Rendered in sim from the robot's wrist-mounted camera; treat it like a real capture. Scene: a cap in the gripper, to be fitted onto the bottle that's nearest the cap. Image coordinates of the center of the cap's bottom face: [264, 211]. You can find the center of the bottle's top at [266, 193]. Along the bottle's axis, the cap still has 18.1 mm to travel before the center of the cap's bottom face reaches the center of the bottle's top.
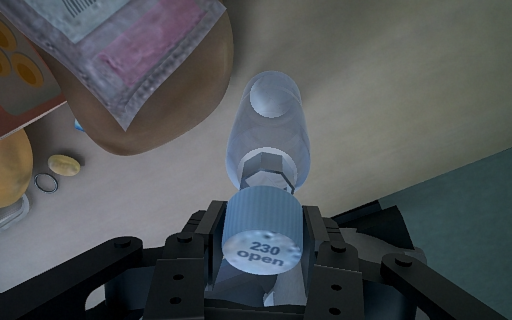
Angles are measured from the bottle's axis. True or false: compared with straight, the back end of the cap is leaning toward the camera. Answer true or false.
false
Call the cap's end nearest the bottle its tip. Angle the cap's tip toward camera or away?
away
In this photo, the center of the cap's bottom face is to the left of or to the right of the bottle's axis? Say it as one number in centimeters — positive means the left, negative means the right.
+0.02
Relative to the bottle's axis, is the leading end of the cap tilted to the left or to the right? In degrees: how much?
0 degrees
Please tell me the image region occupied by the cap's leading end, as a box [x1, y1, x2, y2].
[226, 184, 303, 234]
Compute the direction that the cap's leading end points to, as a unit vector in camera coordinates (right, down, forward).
[0.07, -0.66, 0.75]
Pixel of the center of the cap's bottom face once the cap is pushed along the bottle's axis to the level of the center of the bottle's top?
[265, 189]
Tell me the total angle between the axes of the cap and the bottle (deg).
15
